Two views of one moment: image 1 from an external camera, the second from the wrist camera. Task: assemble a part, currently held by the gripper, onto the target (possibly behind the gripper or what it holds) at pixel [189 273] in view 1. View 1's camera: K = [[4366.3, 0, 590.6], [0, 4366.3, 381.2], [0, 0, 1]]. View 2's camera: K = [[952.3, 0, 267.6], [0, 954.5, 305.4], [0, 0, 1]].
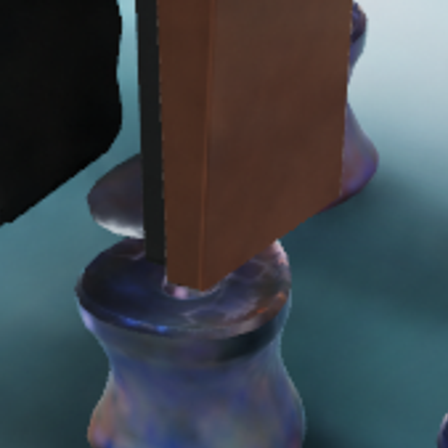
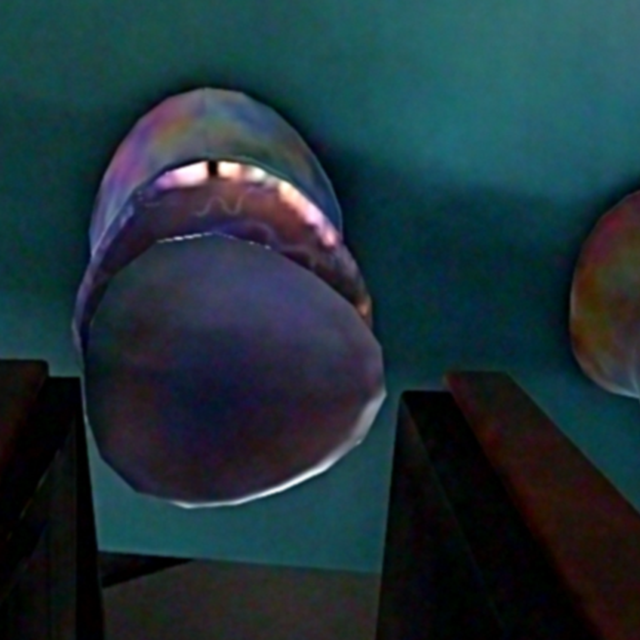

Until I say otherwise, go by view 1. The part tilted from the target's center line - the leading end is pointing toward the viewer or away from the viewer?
Toward
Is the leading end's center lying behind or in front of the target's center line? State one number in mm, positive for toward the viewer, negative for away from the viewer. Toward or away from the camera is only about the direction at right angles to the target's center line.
-0.5
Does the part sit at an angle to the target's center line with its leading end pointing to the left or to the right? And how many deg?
Left, 0.5°
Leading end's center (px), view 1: (185, 196)
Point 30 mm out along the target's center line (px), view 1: (166, 30)
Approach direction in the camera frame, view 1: [0.02, 0.82, 0.58]
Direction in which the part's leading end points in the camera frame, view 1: [0.02, 0.85, 0.53]
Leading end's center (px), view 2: (227, 374)
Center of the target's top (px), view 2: (222, 318)
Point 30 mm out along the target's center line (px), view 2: (243, 610)
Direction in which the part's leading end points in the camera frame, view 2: [-0.05, -0.40, 0.91]
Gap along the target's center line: 9.3 mm
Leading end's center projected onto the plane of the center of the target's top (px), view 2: (222, 310)
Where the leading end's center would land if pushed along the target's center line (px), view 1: (192, 270)
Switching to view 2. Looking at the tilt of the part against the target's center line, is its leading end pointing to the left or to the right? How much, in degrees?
Right, 1.3°
